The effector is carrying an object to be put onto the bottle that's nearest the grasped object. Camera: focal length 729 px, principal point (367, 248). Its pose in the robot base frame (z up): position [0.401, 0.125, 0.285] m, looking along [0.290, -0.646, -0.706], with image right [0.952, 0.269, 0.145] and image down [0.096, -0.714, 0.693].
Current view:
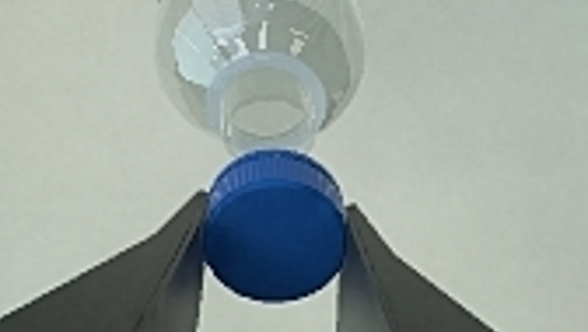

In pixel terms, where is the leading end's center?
(275, 211)
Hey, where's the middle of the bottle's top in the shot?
(269, 134)
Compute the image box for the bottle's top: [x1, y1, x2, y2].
[221, 93, 316, 171]
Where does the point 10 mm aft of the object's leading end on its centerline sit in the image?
(276, 234)
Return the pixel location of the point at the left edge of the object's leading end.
(206, 215)
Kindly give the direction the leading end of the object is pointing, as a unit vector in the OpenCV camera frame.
[-0.11, -0.53, 0.84]
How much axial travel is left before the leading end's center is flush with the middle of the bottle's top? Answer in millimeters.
32.2 mm
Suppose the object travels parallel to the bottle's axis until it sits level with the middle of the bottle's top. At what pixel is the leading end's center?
(268, 127)
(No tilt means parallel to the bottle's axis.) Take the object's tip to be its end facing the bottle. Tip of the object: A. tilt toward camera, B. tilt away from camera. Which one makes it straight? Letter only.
A
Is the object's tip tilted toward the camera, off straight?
No.
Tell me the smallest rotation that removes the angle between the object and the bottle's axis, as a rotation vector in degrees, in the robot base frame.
[11, 5, 0]
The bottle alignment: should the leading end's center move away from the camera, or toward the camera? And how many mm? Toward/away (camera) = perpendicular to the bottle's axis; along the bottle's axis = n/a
2.2 mm away
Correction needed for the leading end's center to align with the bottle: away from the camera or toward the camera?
Away
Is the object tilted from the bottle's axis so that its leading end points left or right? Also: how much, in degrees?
2° right
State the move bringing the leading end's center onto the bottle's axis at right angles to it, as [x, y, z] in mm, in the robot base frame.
[0.6, -2.1, 0.0]
